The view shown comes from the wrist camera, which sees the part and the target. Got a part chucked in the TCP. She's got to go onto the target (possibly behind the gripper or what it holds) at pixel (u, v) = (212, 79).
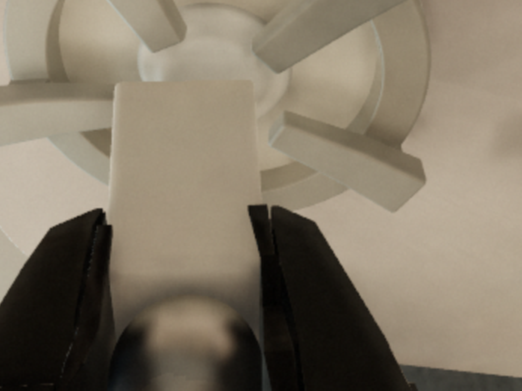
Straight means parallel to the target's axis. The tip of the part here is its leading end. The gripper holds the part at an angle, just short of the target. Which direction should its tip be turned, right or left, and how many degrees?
Right, 7 degrees
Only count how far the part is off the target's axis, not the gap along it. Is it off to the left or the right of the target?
left
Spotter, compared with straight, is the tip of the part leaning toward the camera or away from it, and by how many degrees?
Away from the camera, 12°
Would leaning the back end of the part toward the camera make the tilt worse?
Yes
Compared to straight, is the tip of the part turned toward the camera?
No
